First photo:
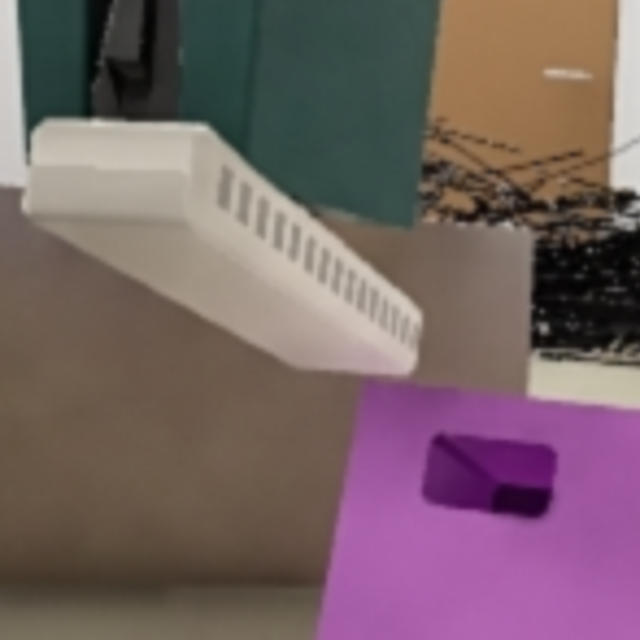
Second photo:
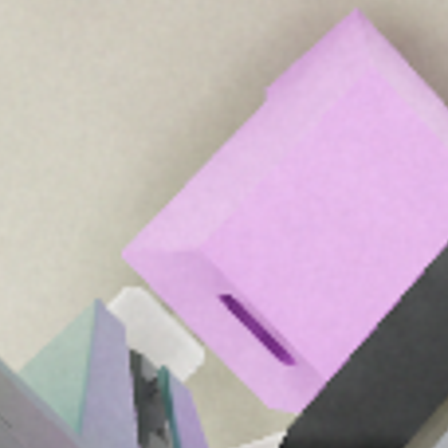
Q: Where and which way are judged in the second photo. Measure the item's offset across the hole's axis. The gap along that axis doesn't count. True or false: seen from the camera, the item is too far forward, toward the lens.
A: True

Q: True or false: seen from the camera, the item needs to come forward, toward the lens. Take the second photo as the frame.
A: False

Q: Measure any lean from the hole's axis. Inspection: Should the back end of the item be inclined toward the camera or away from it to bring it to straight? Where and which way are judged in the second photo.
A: The back end should be inclined 4° toward the camera.

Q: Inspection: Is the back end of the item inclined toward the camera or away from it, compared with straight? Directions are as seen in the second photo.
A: The back end is inclined 4° away from the camera.

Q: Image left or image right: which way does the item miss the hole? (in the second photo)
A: Image left

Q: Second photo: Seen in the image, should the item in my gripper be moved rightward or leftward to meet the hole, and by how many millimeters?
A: Rightward, 7.6 mm
